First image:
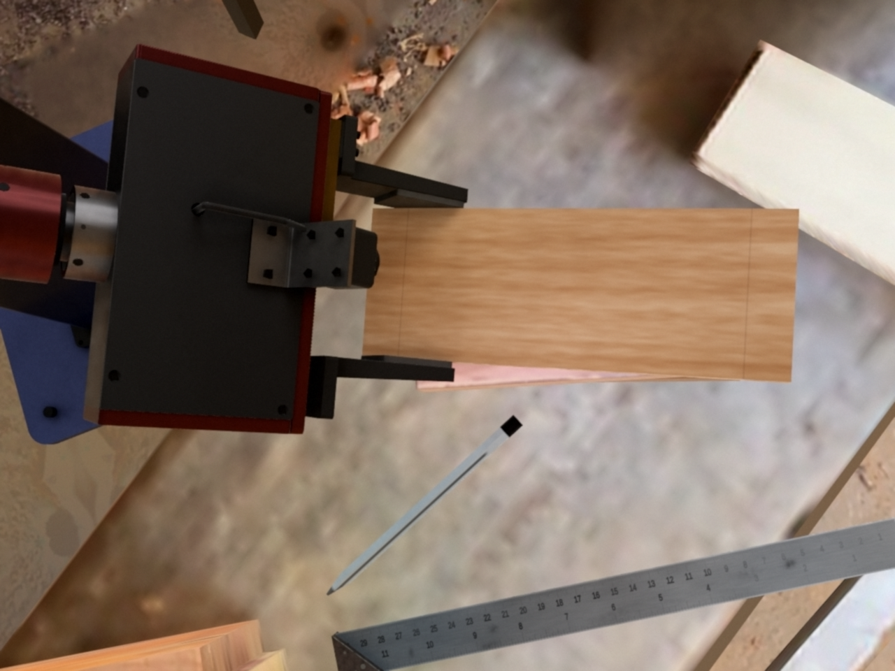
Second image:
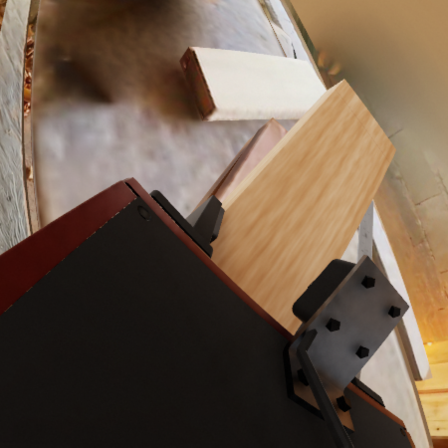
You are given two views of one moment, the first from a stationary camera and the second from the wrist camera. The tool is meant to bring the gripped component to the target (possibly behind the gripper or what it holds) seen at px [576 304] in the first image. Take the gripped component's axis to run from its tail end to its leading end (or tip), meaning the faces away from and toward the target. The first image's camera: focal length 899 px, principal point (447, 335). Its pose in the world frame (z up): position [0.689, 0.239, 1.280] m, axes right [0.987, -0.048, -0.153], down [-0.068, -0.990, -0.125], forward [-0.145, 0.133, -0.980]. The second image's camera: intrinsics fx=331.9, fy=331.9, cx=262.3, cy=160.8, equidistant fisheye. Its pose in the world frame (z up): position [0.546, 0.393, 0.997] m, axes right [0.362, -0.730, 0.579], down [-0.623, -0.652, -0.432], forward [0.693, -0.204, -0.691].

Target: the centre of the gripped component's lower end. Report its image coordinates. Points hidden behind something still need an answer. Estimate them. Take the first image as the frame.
(573, 293)
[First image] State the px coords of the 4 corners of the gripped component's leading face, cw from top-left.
(389, 216), (797, 218), (789, 383), (379, 358)
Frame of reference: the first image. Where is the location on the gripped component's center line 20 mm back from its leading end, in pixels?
(565, 288)
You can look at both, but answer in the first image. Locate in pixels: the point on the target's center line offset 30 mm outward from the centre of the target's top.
(575, 294)
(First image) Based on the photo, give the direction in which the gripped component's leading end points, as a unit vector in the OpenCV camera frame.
[0.32, 0.07, 0.94]
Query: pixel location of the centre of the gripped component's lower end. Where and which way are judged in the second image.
(296, 203)
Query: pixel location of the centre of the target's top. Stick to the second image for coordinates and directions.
(271, 217)
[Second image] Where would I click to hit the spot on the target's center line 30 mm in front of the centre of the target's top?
(298, 202)
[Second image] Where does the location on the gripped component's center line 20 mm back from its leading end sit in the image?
(316, 197)
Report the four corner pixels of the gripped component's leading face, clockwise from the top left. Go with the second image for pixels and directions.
(326, 90), (376, 157), (247, 363), (150, 278)
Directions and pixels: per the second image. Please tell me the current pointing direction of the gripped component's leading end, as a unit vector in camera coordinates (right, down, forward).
[-0.54, 0.29, 0.79]
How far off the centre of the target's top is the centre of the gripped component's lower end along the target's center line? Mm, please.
29 mm
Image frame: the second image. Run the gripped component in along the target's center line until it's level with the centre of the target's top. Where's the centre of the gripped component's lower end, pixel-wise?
(270, 217)
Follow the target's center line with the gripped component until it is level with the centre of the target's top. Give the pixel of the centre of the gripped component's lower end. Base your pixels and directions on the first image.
(574, 303)
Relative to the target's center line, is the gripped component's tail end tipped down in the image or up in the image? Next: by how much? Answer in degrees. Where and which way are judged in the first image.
down, 2.8°
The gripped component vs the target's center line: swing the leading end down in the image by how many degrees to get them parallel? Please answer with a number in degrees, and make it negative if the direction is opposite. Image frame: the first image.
2.8
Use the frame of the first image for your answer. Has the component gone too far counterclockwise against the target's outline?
No
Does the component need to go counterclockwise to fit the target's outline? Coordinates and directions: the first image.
Yes
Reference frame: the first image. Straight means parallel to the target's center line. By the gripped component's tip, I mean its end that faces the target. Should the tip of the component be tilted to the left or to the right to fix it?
The tip should be tilted to the left.
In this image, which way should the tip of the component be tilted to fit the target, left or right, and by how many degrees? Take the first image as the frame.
Left, 9.9 degrees
